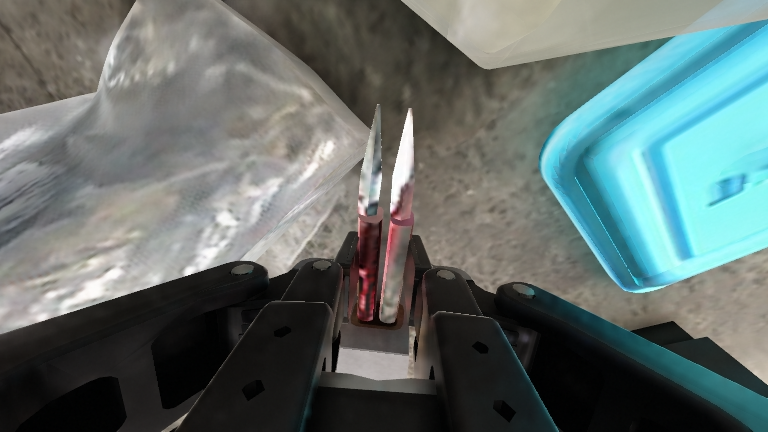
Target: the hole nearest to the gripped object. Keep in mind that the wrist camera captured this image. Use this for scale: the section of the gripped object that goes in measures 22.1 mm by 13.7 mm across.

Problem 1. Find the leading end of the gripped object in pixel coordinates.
(377, 311)
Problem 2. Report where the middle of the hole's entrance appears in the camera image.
(377, 313)
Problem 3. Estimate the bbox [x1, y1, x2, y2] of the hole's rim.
[355, 302, 399, 326]
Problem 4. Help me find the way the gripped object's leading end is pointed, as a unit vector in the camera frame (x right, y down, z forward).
[-0.08, 0.85, 0.53]
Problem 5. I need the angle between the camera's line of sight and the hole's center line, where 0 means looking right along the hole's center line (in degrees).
41°
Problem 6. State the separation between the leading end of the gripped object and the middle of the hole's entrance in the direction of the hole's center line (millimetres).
2 mm
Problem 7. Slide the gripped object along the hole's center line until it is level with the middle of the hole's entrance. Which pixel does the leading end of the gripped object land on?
(377, 313)
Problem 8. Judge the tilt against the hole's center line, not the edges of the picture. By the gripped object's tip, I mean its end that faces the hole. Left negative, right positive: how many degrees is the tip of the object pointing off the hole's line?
-3°
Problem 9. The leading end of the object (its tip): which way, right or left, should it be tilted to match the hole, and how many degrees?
Right, 3°
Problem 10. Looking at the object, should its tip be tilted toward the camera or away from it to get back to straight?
toward
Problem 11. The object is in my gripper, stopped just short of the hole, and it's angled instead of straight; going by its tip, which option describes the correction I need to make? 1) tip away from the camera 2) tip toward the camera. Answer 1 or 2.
2
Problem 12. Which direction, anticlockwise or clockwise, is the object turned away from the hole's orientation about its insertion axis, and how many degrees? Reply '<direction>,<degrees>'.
anticlockwise,4
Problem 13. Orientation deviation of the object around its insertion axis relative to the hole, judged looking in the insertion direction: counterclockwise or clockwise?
counterclockwise
